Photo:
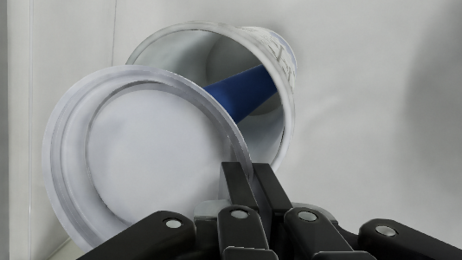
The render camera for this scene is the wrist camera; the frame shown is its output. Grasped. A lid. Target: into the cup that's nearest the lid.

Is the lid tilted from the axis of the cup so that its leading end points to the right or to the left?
left
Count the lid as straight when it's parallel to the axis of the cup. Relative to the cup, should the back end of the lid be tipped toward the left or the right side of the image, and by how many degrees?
Toward the left side, 3.1 degrees
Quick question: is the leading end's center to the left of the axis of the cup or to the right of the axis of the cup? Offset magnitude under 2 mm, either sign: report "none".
left
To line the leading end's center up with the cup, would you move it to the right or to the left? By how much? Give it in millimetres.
6 mm right
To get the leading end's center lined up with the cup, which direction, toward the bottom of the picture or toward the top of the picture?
up
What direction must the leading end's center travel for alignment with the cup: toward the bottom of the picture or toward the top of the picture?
up
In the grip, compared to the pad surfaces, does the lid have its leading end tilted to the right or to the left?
right
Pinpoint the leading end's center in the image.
(157, 162)
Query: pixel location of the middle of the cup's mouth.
(196, 115)
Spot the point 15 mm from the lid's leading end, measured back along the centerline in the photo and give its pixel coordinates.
(143, 175)
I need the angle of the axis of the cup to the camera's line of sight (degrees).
26.2
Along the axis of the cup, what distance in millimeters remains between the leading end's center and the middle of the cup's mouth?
33 mm
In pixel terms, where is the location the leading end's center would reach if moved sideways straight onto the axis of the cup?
(169, 136)
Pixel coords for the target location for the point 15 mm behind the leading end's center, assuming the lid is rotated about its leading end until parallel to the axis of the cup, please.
(141, 176)
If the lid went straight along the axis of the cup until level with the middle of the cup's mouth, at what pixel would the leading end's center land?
(185, 138)
